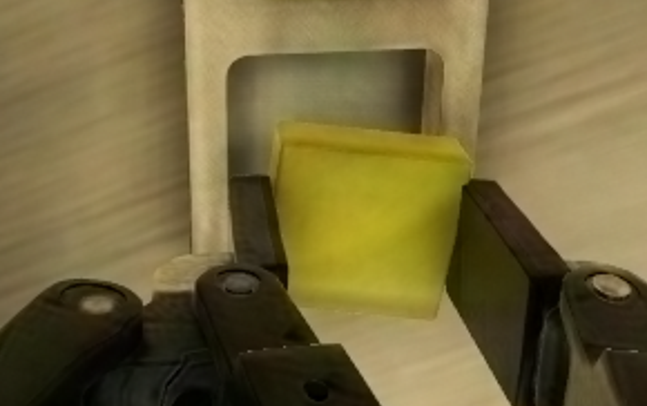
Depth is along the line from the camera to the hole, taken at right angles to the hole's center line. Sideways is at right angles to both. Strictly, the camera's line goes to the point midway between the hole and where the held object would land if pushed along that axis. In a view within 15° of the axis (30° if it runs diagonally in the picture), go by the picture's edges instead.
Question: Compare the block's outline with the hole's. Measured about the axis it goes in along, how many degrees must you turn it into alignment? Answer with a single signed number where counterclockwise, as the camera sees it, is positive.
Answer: +8 degrees

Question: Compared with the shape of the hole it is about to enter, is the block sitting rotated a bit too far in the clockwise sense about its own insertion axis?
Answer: Yes

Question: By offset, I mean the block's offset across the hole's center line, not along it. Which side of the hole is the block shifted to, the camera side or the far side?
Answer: The far side, 8.4 mm.

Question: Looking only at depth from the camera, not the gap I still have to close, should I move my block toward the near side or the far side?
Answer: Toward the near side.

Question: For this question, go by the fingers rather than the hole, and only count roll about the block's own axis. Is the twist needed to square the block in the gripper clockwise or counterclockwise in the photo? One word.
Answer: counterclockwise

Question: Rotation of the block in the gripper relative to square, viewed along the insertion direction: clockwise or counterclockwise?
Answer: Clockwise
